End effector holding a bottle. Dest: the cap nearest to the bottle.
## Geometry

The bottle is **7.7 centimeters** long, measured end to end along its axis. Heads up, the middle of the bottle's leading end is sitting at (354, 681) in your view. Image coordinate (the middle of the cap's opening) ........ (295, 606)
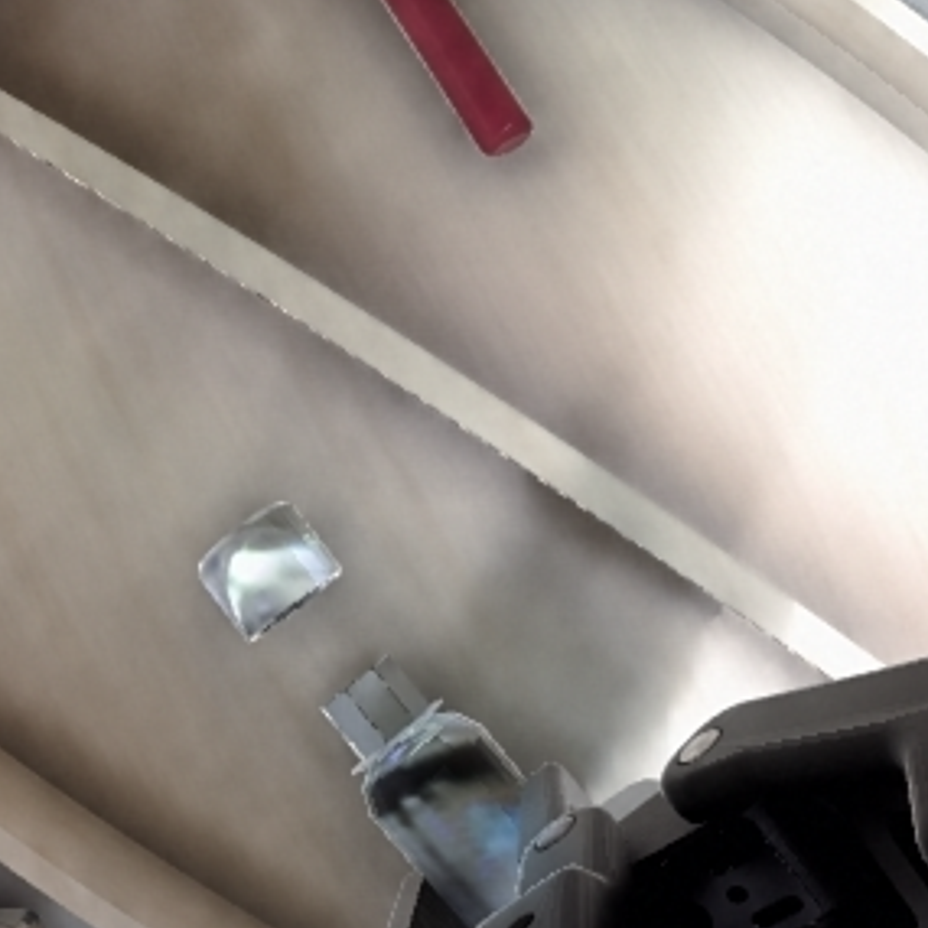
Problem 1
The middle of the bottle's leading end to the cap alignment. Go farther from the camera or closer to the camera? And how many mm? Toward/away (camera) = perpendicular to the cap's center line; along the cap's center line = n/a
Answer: Hard to tell from this view: somewhere between 10 mm closer and 19 mm farther. I'd look again from closer, or from another side.
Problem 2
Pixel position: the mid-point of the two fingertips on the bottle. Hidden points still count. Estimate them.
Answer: (517, 868)
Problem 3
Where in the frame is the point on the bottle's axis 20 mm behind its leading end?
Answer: (439, 785)
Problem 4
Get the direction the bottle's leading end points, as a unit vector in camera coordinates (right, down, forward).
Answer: [-0.62, -0.78, -0.06]
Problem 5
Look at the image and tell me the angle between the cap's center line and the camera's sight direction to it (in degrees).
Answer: 86
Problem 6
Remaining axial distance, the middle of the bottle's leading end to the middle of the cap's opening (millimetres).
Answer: 14 mm
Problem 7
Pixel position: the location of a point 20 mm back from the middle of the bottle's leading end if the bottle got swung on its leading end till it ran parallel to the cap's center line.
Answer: (438, 785)
